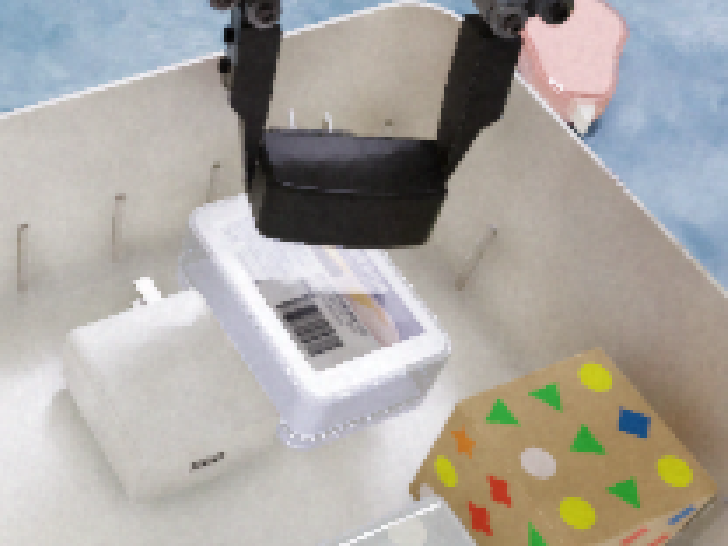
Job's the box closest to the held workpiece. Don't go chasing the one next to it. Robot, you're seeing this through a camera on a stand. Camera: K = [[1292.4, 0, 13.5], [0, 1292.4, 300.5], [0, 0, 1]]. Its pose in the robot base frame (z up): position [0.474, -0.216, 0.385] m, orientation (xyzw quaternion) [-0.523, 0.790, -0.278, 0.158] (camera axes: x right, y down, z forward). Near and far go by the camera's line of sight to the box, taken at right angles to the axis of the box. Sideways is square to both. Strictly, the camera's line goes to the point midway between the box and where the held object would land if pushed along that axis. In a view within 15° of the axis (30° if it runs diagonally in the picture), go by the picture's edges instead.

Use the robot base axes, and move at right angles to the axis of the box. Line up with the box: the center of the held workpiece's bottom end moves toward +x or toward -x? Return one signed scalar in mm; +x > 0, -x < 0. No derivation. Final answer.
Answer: -0.6

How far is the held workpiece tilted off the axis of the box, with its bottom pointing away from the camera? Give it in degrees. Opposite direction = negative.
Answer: -5

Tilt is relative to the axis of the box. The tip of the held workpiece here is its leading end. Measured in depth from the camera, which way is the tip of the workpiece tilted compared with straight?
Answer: Toward the camera

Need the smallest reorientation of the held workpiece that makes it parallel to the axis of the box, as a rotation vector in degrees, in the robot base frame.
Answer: [-3, -5, 0]

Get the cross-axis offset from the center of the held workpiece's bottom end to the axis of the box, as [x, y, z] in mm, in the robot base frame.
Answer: [-0.6, -0.2, 0.0]

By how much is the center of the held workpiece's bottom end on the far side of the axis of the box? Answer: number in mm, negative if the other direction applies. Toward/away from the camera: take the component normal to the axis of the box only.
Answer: +0.3
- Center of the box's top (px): (317, 277)
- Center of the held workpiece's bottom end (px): (337, 217)
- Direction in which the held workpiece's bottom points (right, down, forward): [-0.05, 0.68, 0.73]
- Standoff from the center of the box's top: 31.5 mm
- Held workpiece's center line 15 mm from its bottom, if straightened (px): (348, 186)
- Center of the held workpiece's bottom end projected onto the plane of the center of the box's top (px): (315, 276)
